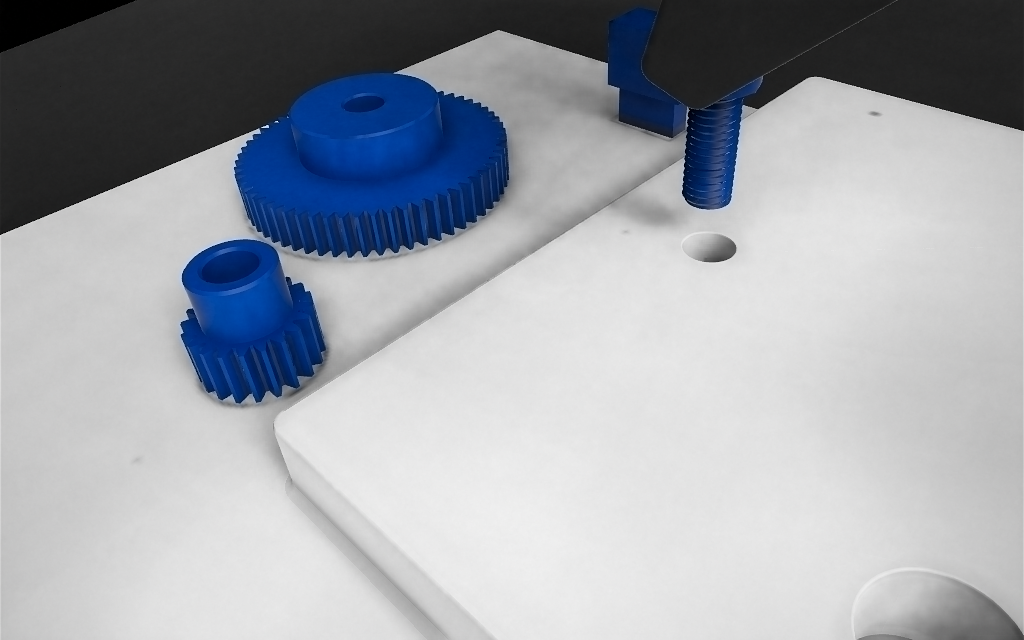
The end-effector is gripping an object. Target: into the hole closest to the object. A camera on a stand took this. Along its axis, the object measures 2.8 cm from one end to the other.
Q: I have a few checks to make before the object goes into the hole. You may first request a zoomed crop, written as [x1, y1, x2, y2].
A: [600, 70, 850, 320]
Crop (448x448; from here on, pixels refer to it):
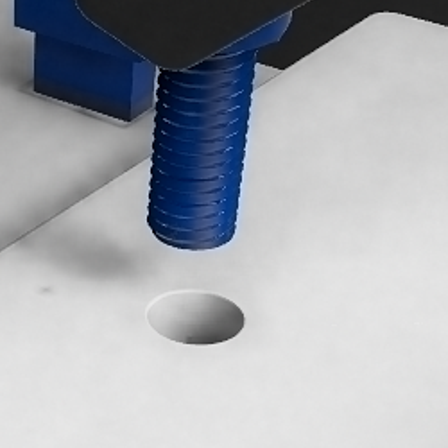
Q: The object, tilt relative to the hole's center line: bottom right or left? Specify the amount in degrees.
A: right, 1°
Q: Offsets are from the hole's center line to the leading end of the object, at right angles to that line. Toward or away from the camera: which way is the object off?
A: Away from the camera
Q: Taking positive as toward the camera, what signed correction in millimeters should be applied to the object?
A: +2.1 mm
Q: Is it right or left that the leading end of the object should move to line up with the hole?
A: right
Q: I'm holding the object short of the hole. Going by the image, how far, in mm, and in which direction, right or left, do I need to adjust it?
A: 1.4 mm, right
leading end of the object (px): (190, 227)
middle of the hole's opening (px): (195, 316)
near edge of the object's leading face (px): (187, 251)
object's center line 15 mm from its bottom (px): (205, 79)
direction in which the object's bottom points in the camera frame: [0.08, 0.75, 0.65]
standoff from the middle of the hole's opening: 8.5 mm
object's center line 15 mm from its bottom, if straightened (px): (207, 78)
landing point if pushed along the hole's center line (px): (182, 302)
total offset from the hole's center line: 2.5 mm
